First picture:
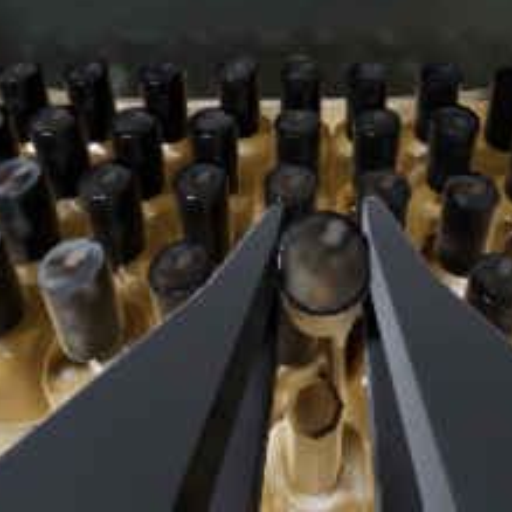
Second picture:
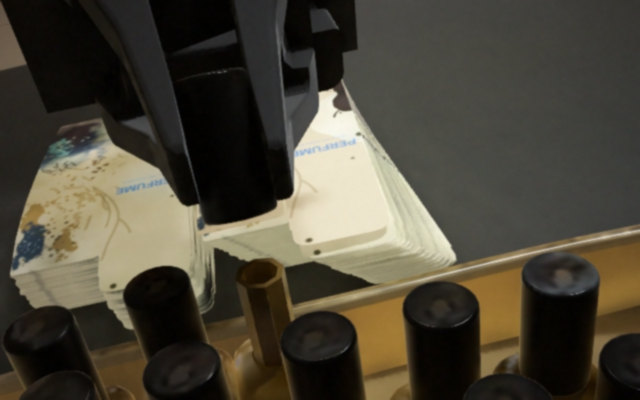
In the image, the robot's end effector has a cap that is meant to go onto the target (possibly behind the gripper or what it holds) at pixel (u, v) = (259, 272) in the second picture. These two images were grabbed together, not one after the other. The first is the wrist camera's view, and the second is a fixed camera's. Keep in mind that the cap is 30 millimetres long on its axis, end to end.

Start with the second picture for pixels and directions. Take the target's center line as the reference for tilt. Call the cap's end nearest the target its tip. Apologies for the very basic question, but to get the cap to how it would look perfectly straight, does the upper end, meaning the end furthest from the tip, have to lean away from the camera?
No
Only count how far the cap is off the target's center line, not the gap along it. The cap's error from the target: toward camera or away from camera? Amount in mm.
Toward camera, 10.0 mm.
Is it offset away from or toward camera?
Toward
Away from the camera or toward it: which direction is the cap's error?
Toward the camera.
